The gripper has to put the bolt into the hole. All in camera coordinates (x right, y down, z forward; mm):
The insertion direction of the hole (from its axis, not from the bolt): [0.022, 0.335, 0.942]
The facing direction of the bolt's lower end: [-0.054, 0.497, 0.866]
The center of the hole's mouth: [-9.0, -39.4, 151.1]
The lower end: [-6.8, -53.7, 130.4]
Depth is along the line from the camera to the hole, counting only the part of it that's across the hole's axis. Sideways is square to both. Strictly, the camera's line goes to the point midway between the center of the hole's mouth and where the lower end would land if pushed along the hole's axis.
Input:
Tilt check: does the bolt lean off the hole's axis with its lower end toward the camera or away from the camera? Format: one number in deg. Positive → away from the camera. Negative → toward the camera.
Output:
-10
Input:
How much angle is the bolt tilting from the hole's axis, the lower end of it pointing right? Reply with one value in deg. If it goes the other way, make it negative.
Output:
-5
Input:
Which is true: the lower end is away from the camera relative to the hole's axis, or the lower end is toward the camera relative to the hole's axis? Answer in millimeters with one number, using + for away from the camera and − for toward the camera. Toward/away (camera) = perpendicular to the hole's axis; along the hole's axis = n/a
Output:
6.1
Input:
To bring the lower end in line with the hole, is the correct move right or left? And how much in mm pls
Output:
left, 3.5 mm
